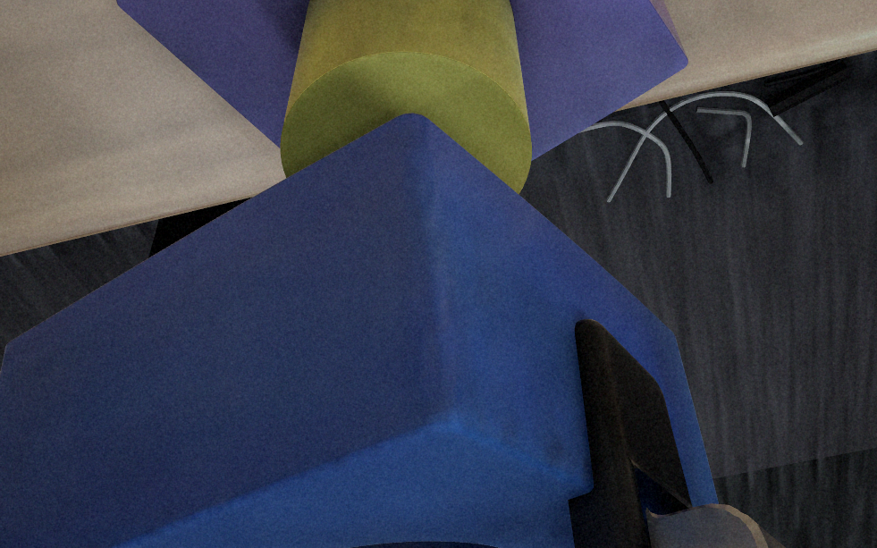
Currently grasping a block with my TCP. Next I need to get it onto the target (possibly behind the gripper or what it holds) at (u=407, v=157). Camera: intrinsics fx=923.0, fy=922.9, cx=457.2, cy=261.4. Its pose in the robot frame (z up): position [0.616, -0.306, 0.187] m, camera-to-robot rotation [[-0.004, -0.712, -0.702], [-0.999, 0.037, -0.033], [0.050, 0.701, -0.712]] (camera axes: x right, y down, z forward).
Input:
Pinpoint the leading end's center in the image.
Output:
(367, 340)
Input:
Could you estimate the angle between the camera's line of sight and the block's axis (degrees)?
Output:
61
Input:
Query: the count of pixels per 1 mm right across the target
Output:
6.5
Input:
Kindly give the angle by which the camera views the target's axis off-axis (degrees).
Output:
38
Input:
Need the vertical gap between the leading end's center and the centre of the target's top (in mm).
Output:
17.4
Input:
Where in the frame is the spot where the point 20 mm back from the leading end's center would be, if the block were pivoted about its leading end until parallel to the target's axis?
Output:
(364, 448)
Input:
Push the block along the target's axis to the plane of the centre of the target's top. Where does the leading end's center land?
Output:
(369, 262)
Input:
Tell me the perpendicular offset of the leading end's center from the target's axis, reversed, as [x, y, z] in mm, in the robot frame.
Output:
[22.1, -7.5, 0.0]
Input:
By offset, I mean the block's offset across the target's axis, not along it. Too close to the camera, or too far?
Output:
Too far.
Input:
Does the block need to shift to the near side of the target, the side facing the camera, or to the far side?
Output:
near
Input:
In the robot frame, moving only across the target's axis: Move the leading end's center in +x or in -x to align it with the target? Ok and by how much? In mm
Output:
22.1 mm +x
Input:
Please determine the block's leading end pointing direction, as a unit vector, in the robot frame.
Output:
[0.20, 0.06, -0.98]
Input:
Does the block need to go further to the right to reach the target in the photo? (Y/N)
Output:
Y
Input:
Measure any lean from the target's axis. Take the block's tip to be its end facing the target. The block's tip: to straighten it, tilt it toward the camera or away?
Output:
Away, by 11°.
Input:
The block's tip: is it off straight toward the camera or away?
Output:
Toward, by 11°.
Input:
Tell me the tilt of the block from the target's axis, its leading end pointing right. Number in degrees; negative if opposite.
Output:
-4
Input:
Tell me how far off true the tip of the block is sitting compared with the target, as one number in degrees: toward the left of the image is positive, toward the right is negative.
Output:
4°
